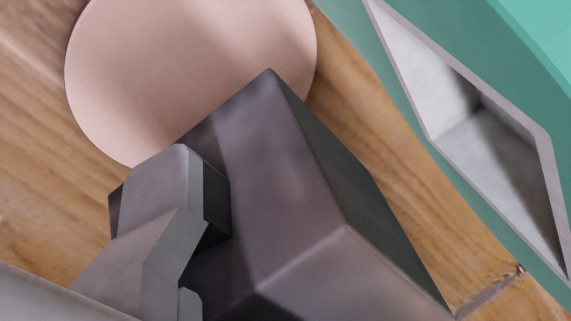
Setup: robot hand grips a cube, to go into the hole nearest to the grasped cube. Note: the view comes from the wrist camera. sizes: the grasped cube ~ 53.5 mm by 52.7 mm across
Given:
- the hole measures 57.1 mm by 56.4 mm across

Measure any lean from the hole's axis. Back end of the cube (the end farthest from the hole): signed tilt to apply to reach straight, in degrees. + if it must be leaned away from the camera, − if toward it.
-9°
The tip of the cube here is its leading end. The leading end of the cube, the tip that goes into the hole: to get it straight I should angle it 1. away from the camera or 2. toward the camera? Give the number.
1
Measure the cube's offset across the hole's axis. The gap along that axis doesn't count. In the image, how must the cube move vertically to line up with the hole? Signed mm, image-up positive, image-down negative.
-4 mm
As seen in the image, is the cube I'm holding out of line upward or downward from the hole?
upward
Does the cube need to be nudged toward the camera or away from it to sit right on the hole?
Toward it
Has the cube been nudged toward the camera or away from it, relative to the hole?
Away from it
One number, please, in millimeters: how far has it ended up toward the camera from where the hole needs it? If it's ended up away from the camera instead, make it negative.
-3 mm
